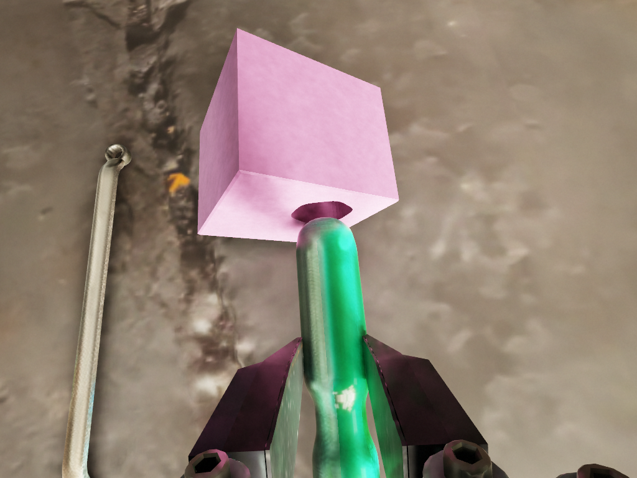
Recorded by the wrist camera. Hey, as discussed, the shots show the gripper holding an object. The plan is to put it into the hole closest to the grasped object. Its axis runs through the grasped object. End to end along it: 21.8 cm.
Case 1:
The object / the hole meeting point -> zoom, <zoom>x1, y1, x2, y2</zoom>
<zoom>190, 140, 480, 430</zoom>
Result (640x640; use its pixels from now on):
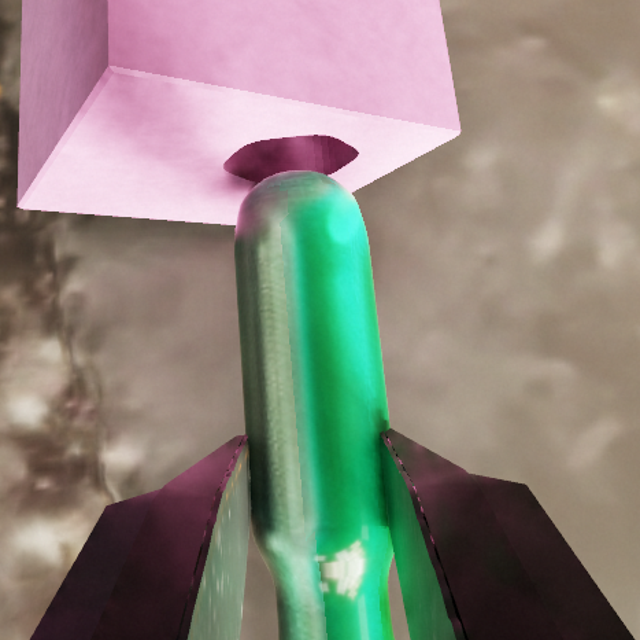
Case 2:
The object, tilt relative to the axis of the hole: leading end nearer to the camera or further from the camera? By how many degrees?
1° nearer
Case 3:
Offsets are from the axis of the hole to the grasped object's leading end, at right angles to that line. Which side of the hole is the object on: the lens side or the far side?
the far side
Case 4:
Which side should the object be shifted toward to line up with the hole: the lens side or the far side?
the lens side
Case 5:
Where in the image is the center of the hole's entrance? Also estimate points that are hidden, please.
(290,160)
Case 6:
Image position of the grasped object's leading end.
(293,174)
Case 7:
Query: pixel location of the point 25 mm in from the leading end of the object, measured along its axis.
(307,327)
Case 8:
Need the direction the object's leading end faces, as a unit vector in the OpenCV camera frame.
[-0.08, -0.96, 0.27]
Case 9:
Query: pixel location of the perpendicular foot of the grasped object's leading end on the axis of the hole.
(291,170)
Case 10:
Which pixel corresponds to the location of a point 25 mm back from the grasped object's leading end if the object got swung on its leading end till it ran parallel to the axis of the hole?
(308,327)
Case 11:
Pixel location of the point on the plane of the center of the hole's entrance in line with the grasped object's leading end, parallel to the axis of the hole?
(292,165)
